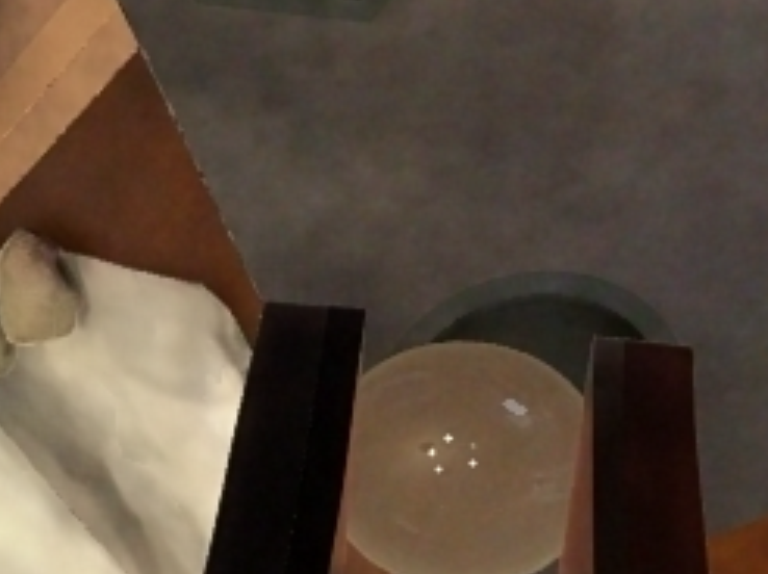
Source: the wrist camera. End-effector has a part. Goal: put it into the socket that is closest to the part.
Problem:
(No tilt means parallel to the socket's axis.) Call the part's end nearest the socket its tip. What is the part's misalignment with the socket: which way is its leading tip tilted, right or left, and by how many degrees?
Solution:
Right, 11 degrees
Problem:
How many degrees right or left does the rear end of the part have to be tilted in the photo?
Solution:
11° right.
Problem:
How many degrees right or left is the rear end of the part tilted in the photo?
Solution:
11° left.
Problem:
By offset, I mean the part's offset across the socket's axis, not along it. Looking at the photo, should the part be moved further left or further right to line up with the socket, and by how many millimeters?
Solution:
Further right, 5.1 mm
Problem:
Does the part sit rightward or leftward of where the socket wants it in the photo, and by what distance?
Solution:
Leftward, 5.1 mm
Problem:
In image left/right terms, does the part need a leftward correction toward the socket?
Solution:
No
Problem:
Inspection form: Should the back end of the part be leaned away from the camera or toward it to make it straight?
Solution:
The back end should be leaned 3° toward the camera.
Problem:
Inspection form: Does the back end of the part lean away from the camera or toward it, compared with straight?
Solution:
The back end leans 3° away from the camera.
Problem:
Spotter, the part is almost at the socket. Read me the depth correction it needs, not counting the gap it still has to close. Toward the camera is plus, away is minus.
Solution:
-11.8 mm
